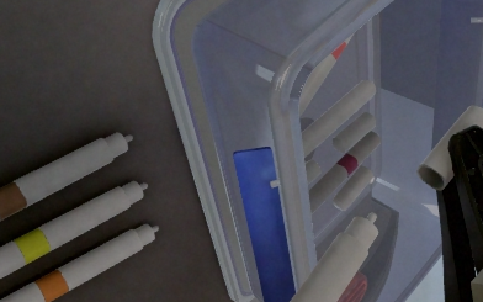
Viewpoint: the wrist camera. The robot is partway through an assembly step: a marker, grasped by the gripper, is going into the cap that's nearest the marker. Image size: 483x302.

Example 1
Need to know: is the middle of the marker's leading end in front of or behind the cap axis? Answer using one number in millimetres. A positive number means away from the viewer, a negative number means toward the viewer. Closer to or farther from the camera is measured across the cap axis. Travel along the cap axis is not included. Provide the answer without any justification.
-2.4
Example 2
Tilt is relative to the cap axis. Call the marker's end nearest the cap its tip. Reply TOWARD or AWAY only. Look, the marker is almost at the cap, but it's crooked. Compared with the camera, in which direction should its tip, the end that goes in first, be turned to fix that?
TOWARD
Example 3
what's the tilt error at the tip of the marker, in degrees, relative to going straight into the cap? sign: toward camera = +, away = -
-5°
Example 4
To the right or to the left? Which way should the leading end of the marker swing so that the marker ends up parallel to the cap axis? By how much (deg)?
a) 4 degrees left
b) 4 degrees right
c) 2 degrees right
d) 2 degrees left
b
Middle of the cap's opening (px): [431, 177]
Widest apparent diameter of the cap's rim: 29 px
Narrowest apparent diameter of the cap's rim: 14 px
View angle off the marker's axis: 62 degrees
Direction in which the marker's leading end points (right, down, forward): [0.58, -0.65, 0.50]
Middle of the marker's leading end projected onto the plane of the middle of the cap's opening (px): [417, 162]
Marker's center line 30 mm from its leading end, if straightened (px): [324, 274]
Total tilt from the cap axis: 6 degrees
